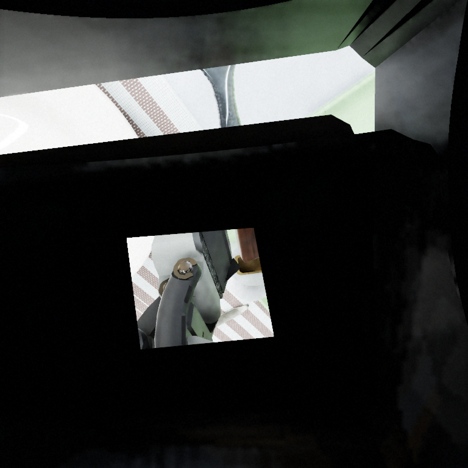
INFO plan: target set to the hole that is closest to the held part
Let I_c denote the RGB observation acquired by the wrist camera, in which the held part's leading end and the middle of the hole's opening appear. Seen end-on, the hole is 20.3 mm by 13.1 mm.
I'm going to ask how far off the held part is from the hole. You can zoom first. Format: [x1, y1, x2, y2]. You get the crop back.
[210, 220, 310, 320]
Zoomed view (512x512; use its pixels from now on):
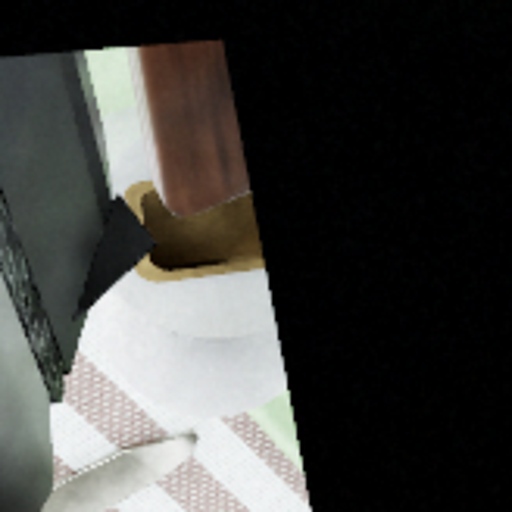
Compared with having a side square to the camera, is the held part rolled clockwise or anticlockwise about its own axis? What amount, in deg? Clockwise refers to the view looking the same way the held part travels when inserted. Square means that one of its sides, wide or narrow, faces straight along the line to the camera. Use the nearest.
Anticlockwise, 15°
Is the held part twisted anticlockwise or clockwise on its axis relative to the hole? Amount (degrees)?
Anticlockwise, 14°
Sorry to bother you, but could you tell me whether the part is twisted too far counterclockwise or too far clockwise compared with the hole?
Counterclockwise
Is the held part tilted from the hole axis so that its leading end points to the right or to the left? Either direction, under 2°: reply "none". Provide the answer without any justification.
Right
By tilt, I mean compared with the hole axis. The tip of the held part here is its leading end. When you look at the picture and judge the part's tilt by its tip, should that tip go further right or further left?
The tip should go further left.
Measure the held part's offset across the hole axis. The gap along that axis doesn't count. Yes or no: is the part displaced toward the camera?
No
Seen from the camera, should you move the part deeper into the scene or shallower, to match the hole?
Shallower
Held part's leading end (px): (212, 181)
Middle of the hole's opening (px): (214, 222)
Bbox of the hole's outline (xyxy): [138, 173, 292, 273]
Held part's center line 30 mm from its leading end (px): (194, 74)
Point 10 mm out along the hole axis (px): (216, 191)
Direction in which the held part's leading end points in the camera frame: [0.13, 0.50, 0.86]
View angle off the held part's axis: 26°
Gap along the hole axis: 7.5 mm
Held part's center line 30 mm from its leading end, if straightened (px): (219, 73)
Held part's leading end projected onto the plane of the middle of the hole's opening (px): (210, 204)
